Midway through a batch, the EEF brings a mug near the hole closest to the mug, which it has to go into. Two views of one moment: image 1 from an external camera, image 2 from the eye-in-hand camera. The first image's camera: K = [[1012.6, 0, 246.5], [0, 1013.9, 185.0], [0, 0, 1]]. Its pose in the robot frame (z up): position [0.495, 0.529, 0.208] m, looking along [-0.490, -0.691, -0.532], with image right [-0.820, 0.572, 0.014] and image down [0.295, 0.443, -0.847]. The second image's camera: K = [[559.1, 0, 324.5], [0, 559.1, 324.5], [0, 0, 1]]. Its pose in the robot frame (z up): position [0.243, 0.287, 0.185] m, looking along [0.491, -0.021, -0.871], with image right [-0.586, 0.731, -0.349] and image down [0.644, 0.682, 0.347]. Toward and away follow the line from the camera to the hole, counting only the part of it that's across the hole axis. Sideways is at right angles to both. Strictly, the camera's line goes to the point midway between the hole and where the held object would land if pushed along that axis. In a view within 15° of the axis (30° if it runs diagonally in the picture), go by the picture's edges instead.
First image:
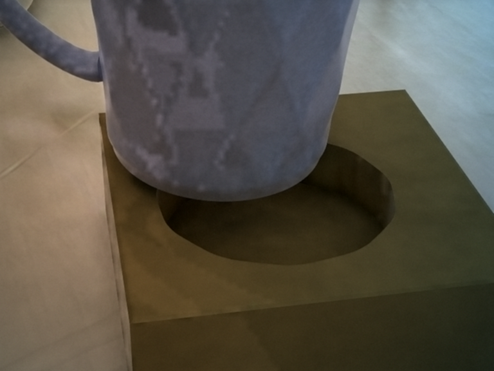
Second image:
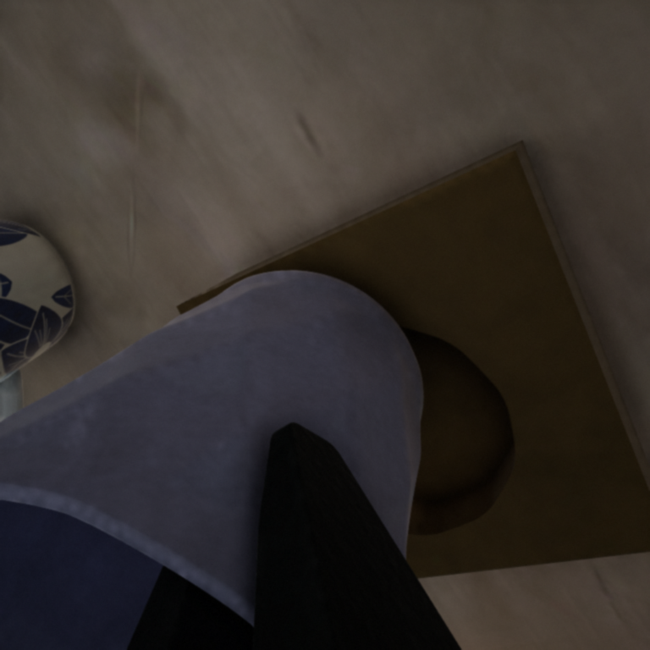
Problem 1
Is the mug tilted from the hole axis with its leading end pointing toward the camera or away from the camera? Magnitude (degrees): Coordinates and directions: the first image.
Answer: 4.2 degrees away

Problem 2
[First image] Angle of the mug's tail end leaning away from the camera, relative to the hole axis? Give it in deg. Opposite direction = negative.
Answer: -4.2

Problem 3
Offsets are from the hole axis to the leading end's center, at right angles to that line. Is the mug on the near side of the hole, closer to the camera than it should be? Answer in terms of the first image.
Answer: No

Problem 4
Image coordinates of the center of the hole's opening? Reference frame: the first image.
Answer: (276, 193)

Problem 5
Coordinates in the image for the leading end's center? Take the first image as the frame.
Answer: (217, 137)

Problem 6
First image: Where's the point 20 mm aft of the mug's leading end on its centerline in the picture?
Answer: (220, 84)

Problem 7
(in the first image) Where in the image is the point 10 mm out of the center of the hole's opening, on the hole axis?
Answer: (276, 165)

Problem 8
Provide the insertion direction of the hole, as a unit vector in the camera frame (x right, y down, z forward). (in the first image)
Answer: [-0.01, 0.85, 0.53]

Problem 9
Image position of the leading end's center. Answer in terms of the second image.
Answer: (306, 378)

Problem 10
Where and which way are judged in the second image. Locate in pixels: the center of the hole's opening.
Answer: (389, 435)

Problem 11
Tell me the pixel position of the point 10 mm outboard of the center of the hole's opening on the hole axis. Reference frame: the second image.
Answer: (380, 453)

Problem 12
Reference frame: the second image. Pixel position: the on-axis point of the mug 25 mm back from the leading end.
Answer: (276, 425)

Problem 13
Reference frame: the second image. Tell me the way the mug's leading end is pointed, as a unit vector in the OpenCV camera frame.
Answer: [0.28, -0.41, 0.87]

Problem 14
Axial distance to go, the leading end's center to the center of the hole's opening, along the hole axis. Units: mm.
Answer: 6 mm

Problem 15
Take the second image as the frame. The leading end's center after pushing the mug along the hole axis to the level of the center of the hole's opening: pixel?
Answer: (313, 370)

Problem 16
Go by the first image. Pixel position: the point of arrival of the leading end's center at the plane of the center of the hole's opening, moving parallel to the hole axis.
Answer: (217, 152)

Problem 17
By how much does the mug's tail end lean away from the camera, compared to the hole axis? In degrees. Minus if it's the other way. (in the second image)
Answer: 1.0
